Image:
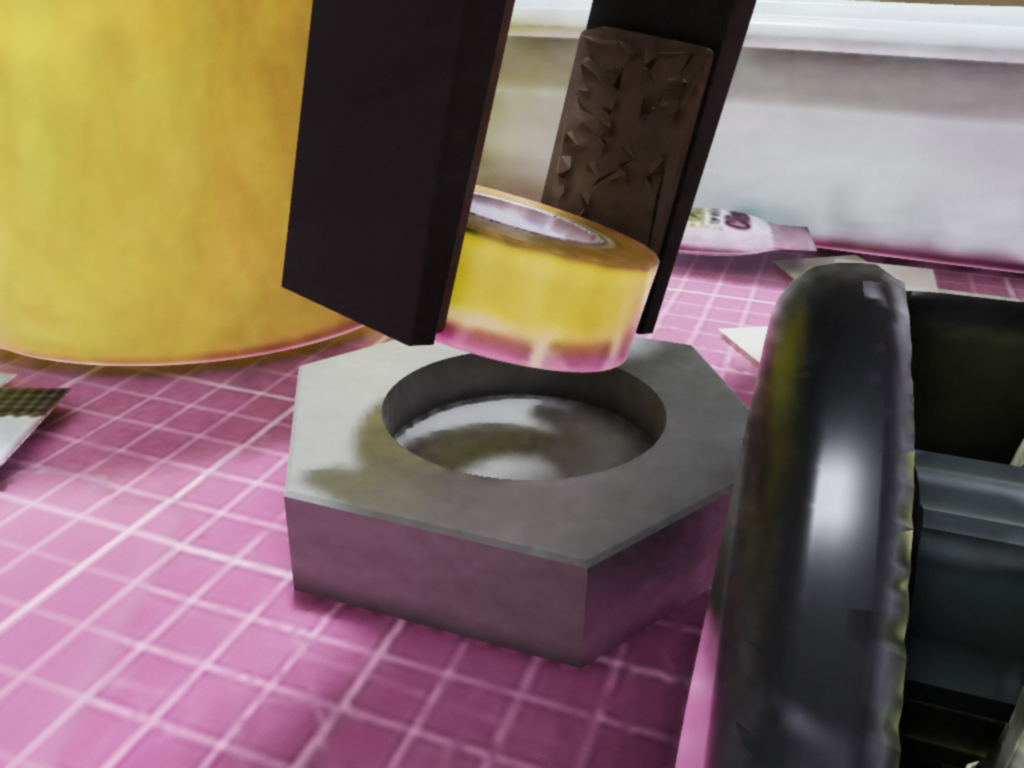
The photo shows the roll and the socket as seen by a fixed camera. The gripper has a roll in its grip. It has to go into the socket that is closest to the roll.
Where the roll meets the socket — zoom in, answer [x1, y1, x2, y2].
[100, 10, 720, 630]
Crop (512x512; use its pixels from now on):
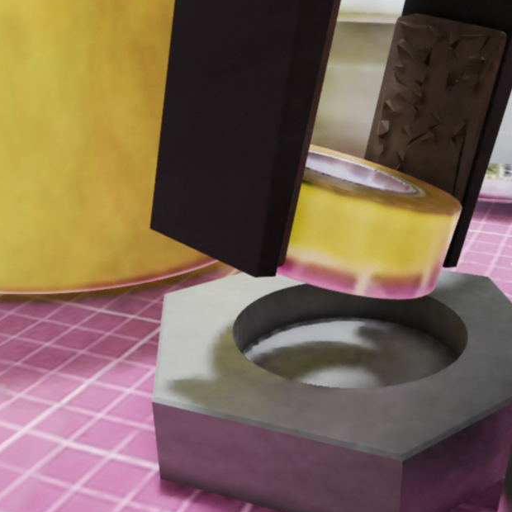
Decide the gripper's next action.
Tilt the roll's back end 15.0° left and 6.4° toward the camera, pivoting on its leading end. Move the roll 6.2 mm right and 4.8 mm away from the camera. Then guide it straight in.
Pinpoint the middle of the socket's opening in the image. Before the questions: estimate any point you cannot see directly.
(350, 326)
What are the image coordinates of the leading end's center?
(319, 251)
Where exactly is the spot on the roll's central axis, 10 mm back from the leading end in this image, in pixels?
(334, 199)
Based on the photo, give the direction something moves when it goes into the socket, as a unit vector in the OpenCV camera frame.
[-0.02, 0.90, 0.43]
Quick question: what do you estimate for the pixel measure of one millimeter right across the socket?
4.9
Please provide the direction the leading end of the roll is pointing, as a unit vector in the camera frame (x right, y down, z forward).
[-0.28, 0.91, 0.31]
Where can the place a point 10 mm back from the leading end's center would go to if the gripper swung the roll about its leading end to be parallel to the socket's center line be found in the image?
(319, 199)
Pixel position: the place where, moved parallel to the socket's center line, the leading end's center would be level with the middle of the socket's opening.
(318, 337)
